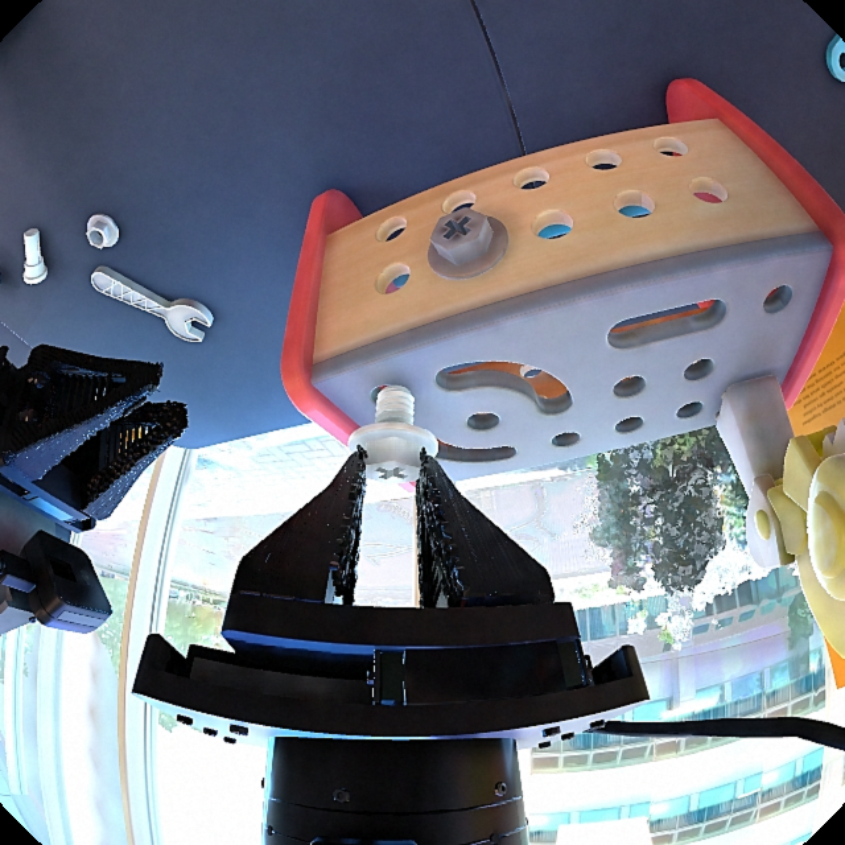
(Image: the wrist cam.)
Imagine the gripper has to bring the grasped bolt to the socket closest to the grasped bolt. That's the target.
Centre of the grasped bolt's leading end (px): x=394, y=394
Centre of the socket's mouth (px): x=388, y=396
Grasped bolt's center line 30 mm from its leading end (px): x=391, y=460
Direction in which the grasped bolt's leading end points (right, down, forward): [0.01, -0.86, 0.51]
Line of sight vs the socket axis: 55.4 deg
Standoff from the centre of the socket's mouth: 2.3 mm
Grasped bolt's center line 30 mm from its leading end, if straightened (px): x=391, y=460
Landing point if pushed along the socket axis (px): x=395, y=389
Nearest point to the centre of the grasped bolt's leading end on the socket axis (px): x=388, y=401
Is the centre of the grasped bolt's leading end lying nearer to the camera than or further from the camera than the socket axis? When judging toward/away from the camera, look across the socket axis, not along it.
Nearer
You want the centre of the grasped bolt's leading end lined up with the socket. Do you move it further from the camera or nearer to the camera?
Further
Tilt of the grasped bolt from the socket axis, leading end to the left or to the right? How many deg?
Left, 0.1 deg
